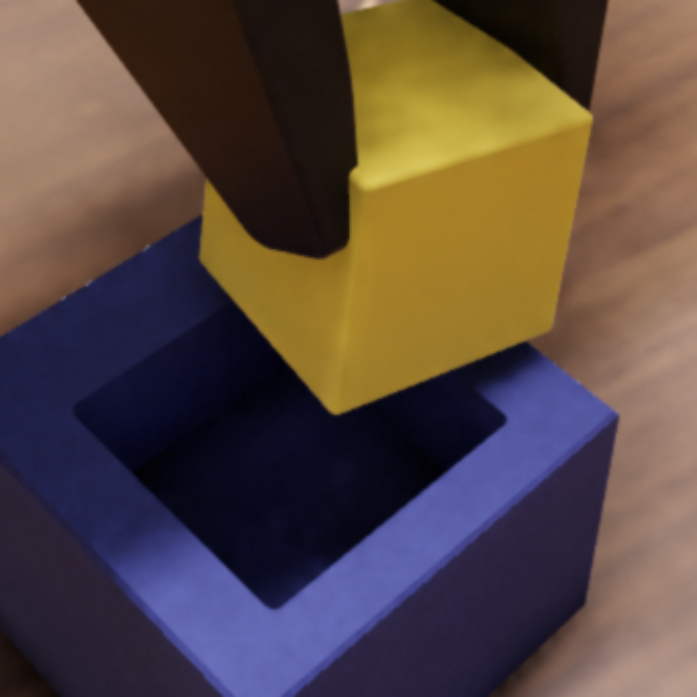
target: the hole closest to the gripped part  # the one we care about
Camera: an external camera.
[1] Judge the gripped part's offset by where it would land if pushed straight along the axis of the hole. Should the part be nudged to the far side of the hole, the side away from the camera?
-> No

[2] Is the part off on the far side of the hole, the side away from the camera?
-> Yes

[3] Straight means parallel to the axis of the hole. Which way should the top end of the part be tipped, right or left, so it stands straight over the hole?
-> It should be tipped left.

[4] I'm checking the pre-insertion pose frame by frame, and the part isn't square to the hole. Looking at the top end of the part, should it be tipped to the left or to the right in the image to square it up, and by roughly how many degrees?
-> To the left, about 4.3°

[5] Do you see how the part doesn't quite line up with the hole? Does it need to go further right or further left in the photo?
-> It needs to go further left.

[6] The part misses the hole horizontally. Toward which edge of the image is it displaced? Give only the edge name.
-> right

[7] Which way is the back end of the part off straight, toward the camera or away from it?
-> Away from the camera, by 9.5°.

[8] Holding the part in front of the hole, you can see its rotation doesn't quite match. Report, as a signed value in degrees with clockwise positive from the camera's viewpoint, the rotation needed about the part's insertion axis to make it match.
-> -10.4 degrees

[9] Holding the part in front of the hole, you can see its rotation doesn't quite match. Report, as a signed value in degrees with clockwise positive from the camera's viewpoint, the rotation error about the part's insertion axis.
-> +10.4 degrees
